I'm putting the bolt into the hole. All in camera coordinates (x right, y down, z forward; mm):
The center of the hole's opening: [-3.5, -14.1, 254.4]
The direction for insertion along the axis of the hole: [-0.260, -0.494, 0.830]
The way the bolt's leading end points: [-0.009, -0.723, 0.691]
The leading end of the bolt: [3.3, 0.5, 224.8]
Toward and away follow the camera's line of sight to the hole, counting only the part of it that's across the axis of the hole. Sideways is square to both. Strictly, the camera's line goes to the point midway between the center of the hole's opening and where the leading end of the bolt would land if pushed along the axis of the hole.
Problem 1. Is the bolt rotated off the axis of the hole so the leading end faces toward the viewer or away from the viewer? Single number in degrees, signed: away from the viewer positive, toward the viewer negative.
-9
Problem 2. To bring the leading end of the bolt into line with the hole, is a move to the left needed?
no
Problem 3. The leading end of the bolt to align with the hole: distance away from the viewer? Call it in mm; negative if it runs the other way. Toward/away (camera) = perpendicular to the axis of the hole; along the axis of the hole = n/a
+3.2
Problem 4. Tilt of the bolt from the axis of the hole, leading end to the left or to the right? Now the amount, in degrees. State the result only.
19° right
